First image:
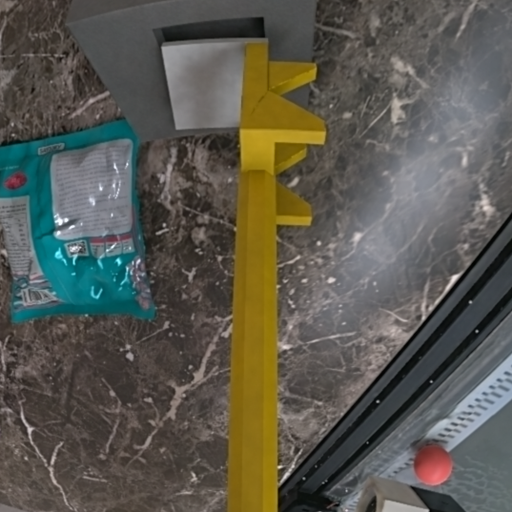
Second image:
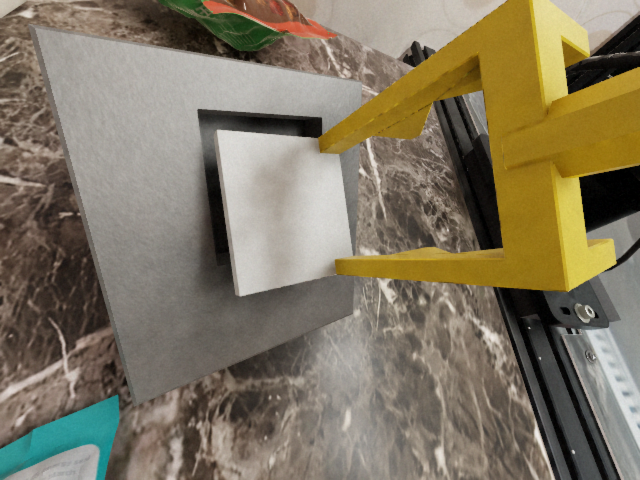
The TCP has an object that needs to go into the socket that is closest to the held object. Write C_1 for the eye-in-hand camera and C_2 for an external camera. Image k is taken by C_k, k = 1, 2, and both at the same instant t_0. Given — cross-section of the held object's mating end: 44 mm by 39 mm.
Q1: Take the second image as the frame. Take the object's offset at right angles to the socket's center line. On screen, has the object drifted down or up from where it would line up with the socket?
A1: Down
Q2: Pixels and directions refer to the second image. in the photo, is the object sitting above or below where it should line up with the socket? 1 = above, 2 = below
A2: 2
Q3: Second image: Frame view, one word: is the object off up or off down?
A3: down
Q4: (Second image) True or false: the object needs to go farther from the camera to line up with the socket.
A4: False
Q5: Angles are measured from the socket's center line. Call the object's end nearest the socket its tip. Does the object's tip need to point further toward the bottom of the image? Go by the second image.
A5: No
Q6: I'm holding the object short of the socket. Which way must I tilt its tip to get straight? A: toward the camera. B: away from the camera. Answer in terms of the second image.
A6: A
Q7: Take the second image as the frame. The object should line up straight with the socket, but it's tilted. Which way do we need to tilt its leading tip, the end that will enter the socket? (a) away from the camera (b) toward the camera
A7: b
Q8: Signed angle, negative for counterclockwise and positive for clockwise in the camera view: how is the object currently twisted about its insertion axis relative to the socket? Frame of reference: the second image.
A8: 3.4°
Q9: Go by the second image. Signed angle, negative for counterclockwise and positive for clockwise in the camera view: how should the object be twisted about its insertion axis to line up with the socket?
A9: -3.4°
